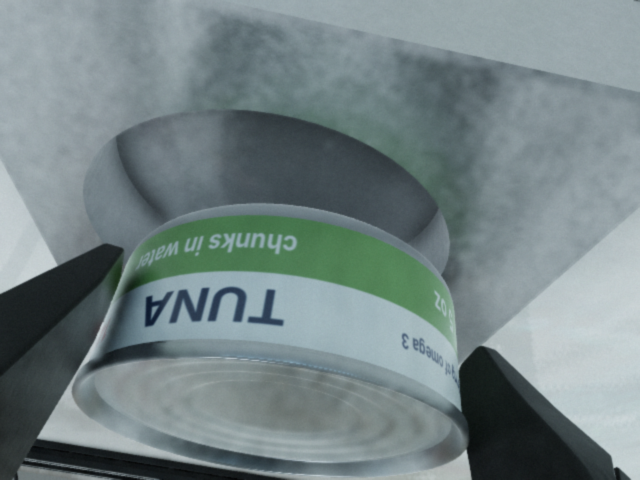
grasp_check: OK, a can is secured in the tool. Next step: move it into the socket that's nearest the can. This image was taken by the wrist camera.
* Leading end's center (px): (291, 298)
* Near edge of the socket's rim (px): (284, 115)
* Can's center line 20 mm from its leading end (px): (280, 370)
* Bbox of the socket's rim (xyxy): [83, 109, 448, 326]
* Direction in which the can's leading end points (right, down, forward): [0.10, -0.80, 0.59]
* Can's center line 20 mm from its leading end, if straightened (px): (278, 371)
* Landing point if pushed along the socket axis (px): (293, 286)

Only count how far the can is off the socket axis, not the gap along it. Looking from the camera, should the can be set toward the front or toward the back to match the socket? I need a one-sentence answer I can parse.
It should be set toward the front.

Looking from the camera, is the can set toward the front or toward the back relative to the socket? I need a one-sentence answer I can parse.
It is set toward the back.

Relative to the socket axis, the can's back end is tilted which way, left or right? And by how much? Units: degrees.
0.8 degrees right

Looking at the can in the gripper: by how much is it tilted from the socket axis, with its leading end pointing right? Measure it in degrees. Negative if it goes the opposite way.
-0.8

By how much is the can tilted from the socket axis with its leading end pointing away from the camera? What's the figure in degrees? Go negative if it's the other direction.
1.4
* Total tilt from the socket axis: 1.6 degrees
